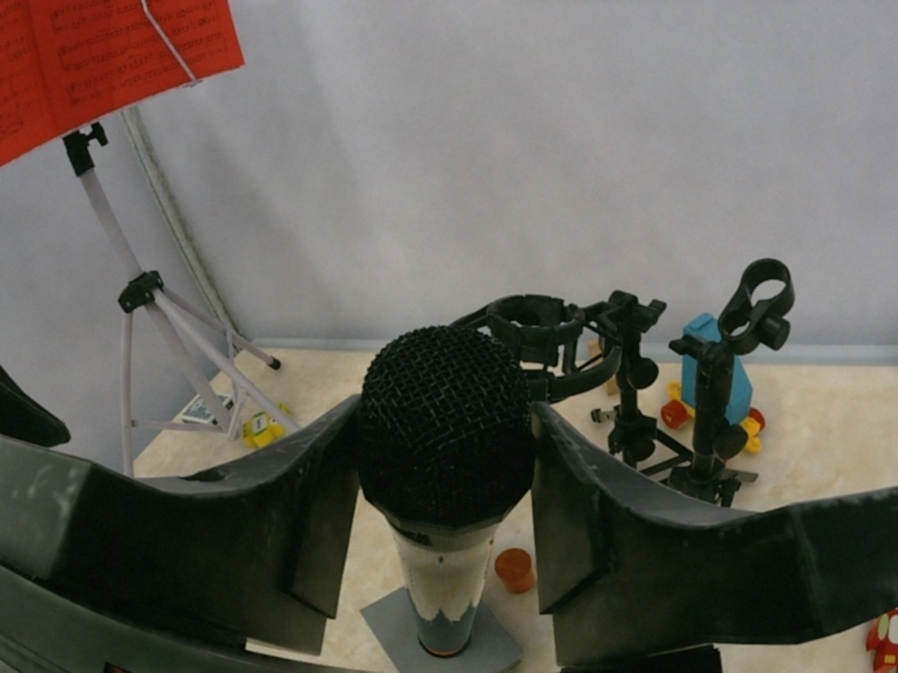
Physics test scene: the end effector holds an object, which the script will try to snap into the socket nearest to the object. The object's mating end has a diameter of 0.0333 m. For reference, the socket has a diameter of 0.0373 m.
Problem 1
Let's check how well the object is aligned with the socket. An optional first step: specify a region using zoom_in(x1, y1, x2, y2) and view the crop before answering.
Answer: zoom_in(390, 563, 500, 673)
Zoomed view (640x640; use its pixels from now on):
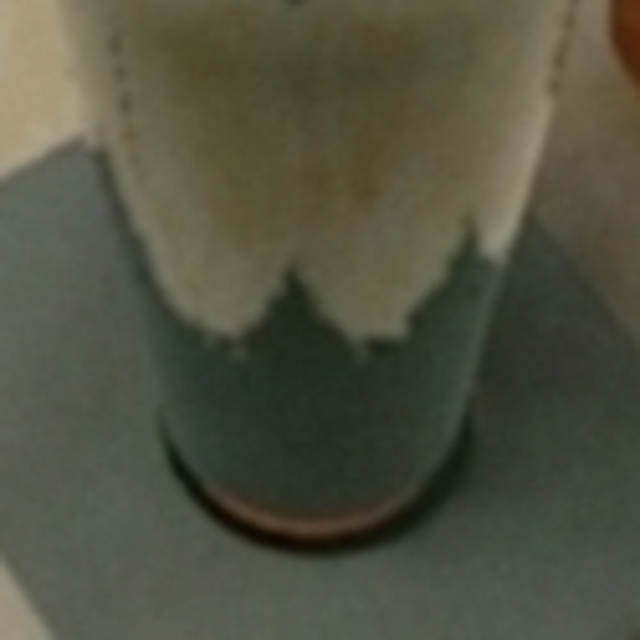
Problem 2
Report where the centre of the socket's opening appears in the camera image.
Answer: (319, 408)
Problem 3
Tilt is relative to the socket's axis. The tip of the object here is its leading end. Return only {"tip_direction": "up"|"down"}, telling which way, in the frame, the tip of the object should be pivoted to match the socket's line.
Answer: {"tip_direction": "up"}
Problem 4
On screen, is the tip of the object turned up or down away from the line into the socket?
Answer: down
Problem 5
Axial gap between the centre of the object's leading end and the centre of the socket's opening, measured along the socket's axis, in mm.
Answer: Hard to tell when looking along the axis: roughly 0 to 32 mm. A look from the side would help.
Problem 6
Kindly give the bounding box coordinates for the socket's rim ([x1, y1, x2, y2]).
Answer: [158, 263, 480, 557]
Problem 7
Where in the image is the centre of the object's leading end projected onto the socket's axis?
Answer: (318, 394)
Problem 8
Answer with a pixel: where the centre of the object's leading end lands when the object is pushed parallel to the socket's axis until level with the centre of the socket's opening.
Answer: (313, 421)
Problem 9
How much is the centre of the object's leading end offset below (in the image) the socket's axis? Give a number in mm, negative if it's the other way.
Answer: 1.6
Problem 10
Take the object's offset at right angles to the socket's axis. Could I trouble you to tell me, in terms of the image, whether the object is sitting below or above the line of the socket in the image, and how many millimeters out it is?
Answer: Below, 1.6 mm
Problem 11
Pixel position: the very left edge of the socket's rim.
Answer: (157, 406)
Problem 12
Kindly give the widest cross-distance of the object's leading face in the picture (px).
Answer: 279 px
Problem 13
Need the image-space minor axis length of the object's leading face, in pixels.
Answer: 250 px
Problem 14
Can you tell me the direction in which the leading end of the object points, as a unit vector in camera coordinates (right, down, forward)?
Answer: [-0.01, 0.77, 0.64]
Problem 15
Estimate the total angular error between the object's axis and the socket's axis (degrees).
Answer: 4°
